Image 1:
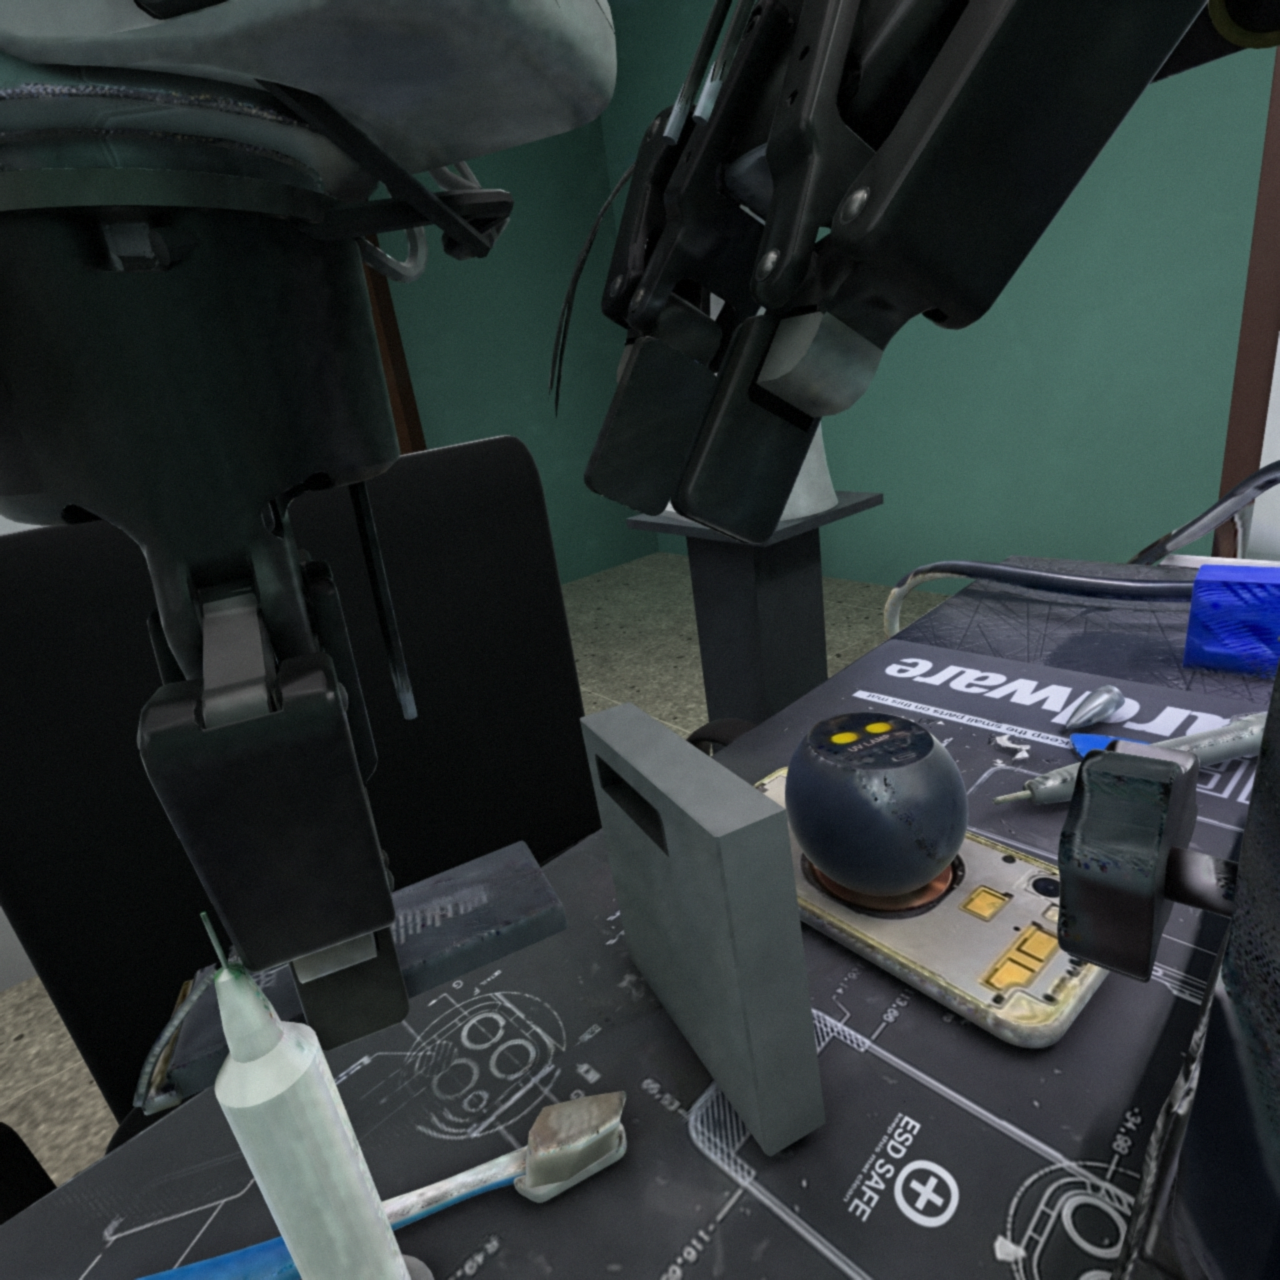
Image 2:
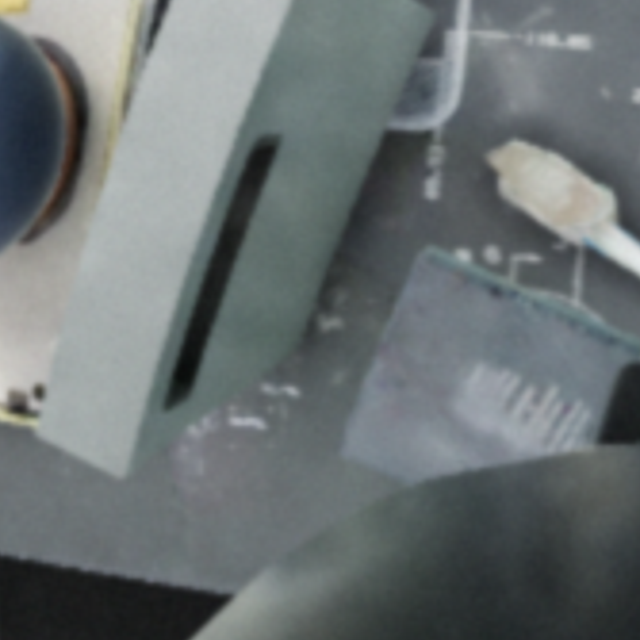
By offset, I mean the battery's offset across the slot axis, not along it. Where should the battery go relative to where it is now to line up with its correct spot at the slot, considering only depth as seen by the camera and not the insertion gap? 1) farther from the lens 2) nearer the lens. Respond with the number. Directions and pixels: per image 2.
2
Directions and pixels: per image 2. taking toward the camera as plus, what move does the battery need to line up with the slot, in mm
+19.2 mm
